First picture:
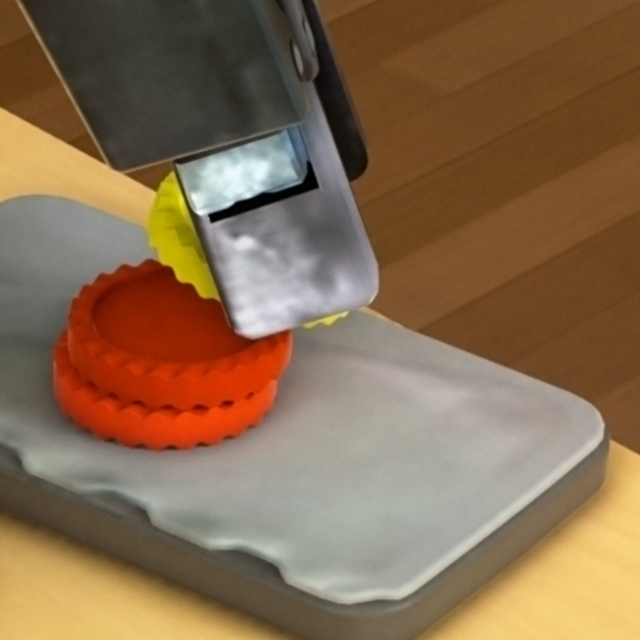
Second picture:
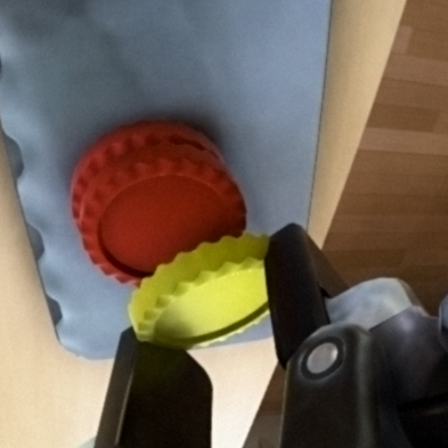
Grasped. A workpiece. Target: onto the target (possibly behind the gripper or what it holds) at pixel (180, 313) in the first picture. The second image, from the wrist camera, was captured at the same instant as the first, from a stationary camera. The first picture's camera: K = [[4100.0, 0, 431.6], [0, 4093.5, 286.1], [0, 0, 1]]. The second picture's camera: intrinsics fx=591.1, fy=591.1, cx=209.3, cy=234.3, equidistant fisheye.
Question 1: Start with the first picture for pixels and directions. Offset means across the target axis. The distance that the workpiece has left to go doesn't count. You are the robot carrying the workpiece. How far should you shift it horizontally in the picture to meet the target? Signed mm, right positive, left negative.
-10 mm
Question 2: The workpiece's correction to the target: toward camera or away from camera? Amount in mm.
Toward camera, 1 mm.
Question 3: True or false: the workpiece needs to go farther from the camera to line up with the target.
False
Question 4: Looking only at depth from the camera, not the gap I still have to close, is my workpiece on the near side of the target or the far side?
It's on the far side.
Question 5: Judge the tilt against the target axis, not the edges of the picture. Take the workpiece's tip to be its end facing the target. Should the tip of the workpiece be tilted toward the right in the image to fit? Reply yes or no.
yes
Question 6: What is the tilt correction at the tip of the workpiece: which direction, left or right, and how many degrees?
Right, 19°
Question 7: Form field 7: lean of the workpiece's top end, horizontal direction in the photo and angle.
Right, 19°
